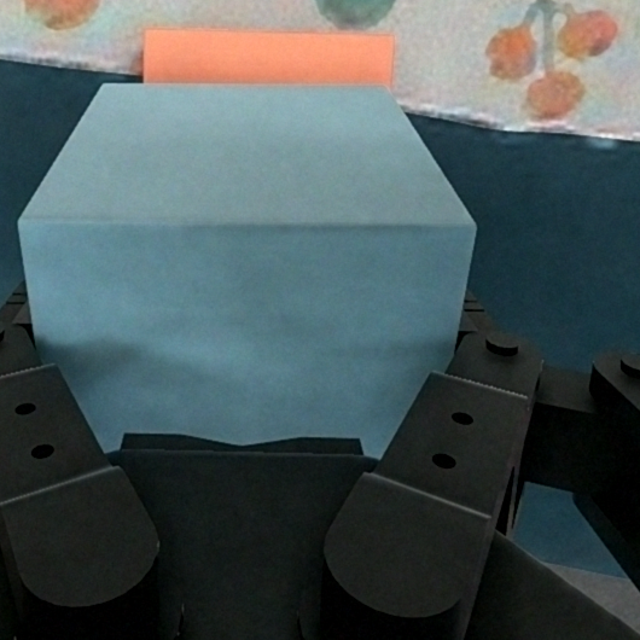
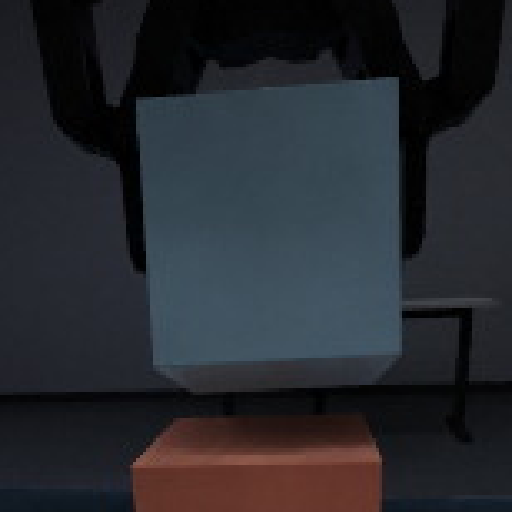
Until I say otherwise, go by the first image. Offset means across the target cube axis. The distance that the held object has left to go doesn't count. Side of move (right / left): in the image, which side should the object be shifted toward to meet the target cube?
Right

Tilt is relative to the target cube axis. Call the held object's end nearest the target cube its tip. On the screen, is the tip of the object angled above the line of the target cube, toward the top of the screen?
Yes

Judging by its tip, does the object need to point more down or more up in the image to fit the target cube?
down

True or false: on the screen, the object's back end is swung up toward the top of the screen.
False

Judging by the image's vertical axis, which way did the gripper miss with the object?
Down
